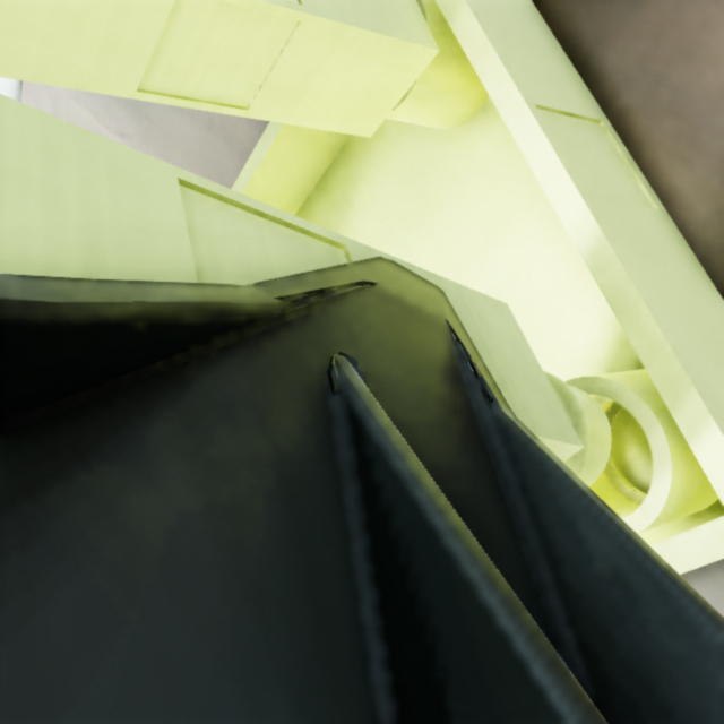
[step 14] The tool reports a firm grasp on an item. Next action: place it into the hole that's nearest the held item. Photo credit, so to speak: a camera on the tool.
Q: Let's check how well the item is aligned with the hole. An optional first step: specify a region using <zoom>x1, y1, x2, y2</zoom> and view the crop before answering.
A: <zoom>450, 270, 720, 540</zoom>
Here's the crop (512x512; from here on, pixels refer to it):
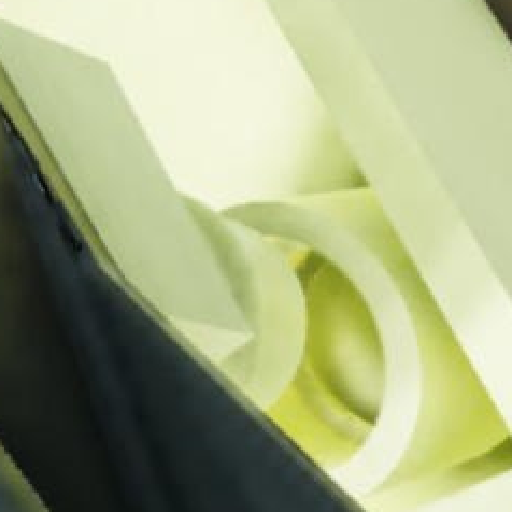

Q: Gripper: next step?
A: Swing the item's back end 15 degrees toward the bottom of the picture and 6 degrees to the far side, pivoting on its leading end. Shift the item 4 mm toward the bottom of the picture and 1 mm to the near side. Then slide it straight in.
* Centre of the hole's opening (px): (272, 356)
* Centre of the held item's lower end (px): (220, 327)
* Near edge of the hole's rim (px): (380, 333)
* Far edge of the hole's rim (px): (178, 376)
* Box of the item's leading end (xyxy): [137, 227, 311, 430]
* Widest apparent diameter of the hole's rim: 249 px
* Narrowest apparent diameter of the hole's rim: 202 px
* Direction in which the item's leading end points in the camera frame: [0.76, 0.21, 0.62]
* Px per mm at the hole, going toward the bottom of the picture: 10.0
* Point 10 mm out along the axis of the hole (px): (212, 371)
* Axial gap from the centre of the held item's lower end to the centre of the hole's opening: 5 mm
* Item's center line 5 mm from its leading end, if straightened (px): (189, 333)
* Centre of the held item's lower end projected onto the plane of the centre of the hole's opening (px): (251, 320)
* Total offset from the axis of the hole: 4 mm
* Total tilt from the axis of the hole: 16 degrees
